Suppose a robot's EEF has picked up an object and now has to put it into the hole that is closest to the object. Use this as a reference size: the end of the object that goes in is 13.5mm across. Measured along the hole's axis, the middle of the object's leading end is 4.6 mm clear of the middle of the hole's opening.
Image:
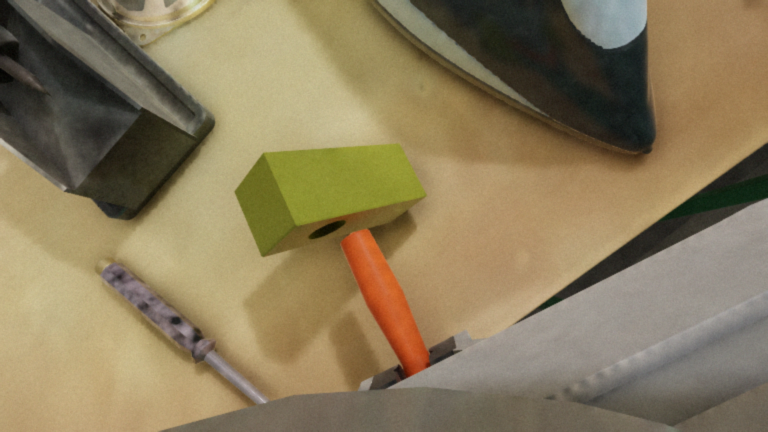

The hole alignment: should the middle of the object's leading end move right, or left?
left
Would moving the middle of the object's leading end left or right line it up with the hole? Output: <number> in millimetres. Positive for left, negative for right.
7.9
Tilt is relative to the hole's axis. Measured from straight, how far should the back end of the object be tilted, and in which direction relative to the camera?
3°, away from the camera
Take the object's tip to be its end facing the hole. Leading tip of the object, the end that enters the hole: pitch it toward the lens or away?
Toward the lens
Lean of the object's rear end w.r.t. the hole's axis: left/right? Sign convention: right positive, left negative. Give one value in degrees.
1
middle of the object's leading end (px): (352, 232)
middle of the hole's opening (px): (327, 229)
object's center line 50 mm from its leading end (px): (415, 359)
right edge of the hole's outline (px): (345, 221)
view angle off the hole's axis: 77 degrees
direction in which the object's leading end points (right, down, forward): [-0.45, -0.86, 0.25]
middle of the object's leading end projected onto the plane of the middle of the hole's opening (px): (346, 221)
